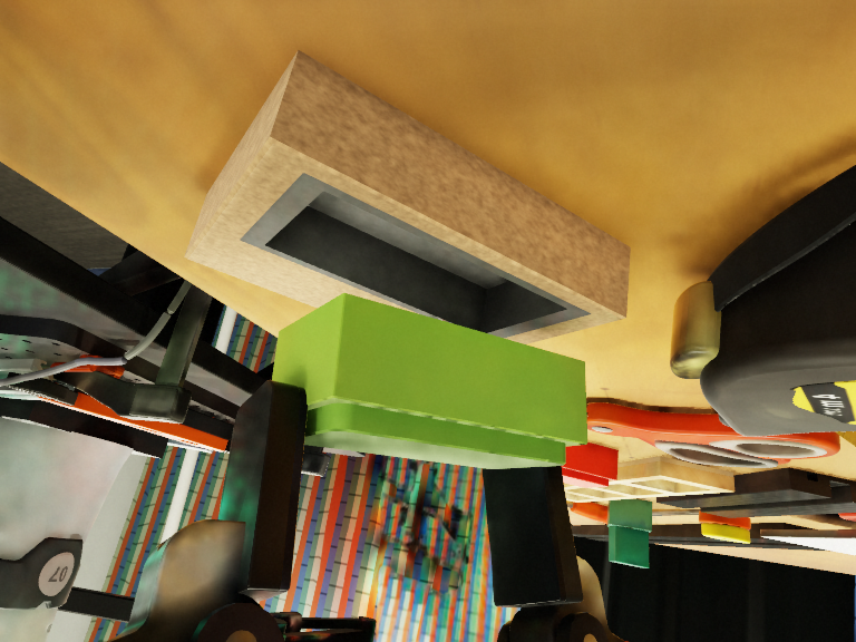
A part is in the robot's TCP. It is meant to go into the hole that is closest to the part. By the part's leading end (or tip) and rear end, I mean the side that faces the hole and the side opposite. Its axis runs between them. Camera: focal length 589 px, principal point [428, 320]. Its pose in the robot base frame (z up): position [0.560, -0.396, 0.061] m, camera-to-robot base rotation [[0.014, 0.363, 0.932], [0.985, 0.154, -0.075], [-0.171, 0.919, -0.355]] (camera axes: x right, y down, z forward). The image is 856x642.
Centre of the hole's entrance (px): [418, 277]
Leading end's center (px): [436, 346]
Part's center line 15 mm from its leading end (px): [432, 411]
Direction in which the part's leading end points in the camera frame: [0.06, -0.94, 0.33]
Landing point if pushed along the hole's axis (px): [447, 283]
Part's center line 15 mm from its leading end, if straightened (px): [425, 410]

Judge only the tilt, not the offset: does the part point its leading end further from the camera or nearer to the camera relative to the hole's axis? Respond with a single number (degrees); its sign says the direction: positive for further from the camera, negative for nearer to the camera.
-1

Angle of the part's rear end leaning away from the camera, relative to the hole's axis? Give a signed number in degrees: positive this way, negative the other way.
1

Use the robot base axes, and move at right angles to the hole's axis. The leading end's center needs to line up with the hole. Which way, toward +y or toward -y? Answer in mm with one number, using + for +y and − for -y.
-7.1

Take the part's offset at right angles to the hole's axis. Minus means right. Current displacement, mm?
-7.2 mm

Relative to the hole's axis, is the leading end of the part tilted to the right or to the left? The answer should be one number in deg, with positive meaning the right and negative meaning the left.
-6

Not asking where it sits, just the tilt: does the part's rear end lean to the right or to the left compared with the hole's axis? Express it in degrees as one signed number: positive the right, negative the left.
6

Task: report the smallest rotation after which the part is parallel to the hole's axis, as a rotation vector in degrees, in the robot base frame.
[6, -2, 0]

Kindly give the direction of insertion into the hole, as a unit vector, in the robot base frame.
[0.00, 0.00, -1.00]

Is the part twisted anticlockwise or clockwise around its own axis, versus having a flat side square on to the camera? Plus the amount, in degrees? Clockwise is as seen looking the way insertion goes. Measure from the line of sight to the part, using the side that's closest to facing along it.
34 degrees clockwise

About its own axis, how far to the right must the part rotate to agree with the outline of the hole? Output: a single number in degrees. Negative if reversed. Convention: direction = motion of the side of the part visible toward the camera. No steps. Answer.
-1
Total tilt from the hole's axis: 7 degrees
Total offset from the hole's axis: 7.2 mm
